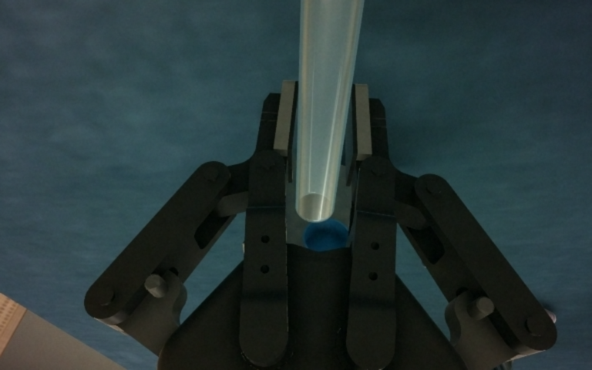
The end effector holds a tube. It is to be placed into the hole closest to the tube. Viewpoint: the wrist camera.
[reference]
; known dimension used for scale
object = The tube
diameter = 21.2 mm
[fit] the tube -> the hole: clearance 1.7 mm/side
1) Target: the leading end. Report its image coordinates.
[314, 207]
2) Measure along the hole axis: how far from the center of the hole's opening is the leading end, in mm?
9.9 mm
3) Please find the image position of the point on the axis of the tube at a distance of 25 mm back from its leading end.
[317, 176]
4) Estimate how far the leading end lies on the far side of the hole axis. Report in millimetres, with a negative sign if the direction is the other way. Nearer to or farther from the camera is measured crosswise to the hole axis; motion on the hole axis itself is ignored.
12.1
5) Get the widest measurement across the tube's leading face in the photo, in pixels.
39
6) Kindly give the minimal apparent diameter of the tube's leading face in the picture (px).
30
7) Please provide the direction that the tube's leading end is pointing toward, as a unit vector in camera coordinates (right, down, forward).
[-0.02, 0.66, 0.75]
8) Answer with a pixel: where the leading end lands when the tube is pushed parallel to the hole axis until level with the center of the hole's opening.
[313, 218]
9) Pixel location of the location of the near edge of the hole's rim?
[325, 257]
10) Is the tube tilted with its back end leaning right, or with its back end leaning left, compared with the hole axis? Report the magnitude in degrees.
0 degrees
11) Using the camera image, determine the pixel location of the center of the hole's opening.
[327, 237]
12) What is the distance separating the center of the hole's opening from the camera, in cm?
21.3 cm
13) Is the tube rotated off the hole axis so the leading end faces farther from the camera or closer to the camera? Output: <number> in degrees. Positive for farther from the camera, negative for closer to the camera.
0
